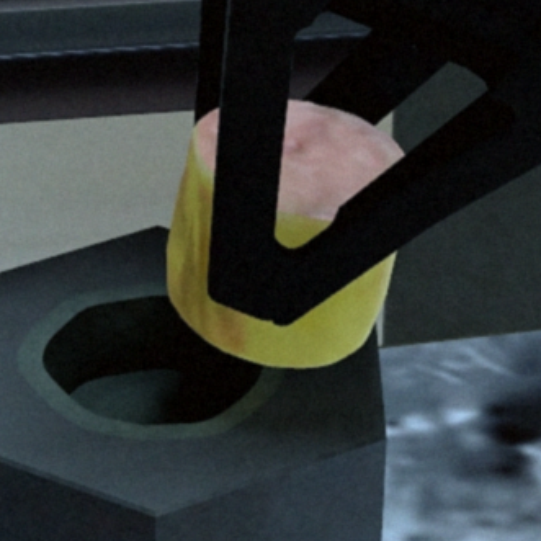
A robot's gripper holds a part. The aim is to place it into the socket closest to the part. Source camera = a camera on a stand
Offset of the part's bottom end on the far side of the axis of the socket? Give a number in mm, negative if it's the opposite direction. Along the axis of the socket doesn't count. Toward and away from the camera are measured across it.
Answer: -8
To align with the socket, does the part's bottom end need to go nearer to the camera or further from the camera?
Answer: further
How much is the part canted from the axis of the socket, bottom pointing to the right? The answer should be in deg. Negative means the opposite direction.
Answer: -10
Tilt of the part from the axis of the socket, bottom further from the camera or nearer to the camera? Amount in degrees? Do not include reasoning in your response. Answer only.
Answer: nearer, 1°
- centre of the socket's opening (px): (156, 359)
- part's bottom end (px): (268, 316)
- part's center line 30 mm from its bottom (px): (303, 164)
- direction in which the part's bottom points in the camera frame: [-0.17, 0.85, 0.50]
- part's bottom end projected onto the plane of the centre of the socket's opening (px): (266, 388)
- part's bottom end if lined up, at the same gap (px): (157, 287)
